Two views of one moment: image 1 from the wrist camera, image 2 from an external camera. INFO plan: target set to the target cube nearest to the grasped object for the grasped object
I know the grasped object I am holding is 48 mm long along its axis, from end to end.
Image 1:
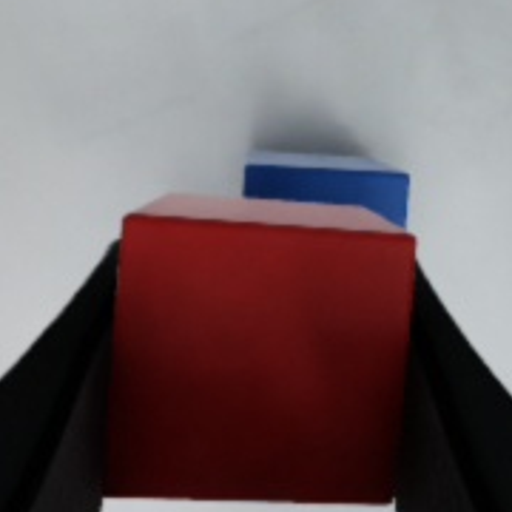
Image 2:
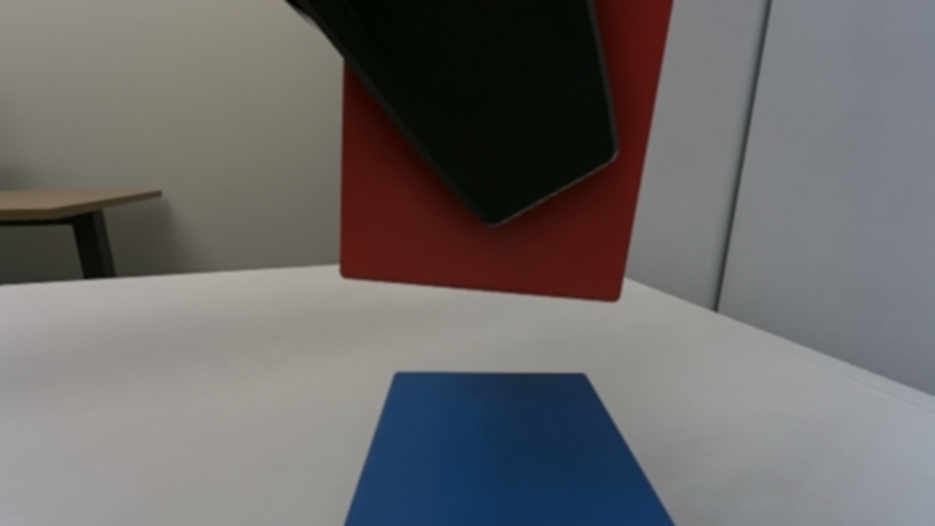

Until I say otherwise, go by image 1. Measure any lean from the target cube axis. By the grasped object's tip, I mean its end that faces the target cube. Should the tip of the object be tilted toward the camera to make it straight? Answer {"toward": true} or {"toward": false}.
{"toward": true}
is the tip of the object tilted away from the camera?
yes
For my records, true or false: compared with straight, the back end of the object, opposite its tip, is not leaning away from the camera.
True
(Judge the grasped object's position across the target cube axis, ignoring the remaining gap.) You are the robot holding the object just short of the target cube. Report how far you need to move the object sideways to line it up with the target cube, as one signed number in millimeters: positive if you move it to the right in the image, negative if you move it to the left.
+19.2 mm
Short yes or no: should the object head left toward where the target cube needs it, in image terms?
No
